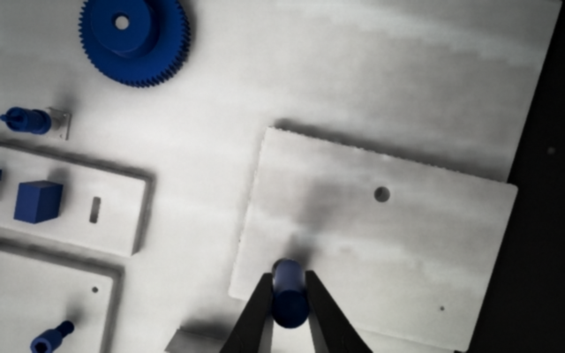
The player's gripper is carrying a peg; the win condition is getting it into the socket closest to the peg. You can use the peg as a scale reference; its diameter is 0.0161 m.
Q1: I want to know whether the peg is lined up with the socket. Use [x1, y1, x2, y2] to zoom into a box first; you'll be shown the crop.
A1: [230, 233, 350, 353]
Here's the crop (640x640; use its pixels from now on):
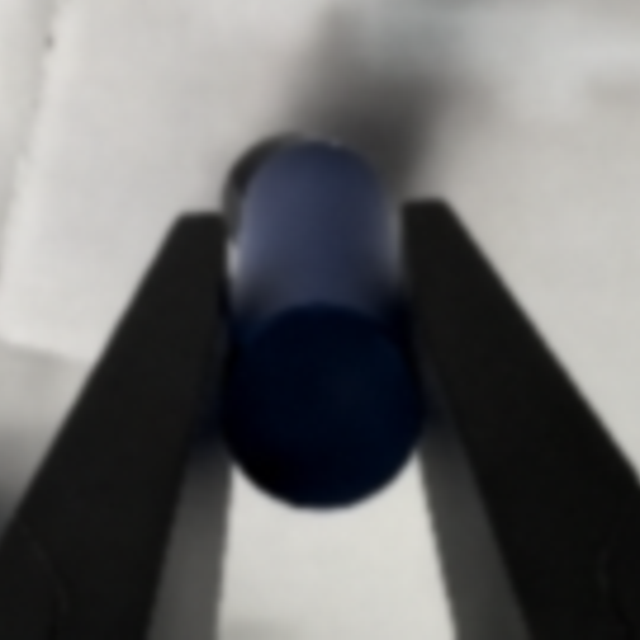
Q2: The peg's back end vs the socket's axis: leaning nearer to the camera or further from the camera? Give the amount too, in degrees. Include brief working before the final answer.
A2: Leading end at [316, 213]
30 mm back along its center line: [318, 316]
If it were straight, that would be at [317, 354]
The difference has a component of 36.3 px nearer to the camera
At about 10.59 px/mm, that's 36.3 / 10.59 = 3.4 mm
Its back end leans asin(3.4 / 30) = 7° that way, so its leading end points further from the camera
Answer: nearer, 7°
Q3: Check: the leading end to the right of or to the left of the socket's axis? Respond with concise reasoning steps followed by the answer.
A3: Leading end at [316, 213], socket at [297, 205]
Gap along the axis ≈ 2.5 mm
Pushed straight in, it lands at [316, 204]
Its miss has a component of 18.3 px to the right
Scale that way ≈ 8.97 px/mm
Offset = 18.3 / 8.97 = 2.0 mm
Answer: right
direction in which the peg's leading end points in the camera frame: [0.02, 0.03, 1.00]
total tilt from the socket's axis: 7°
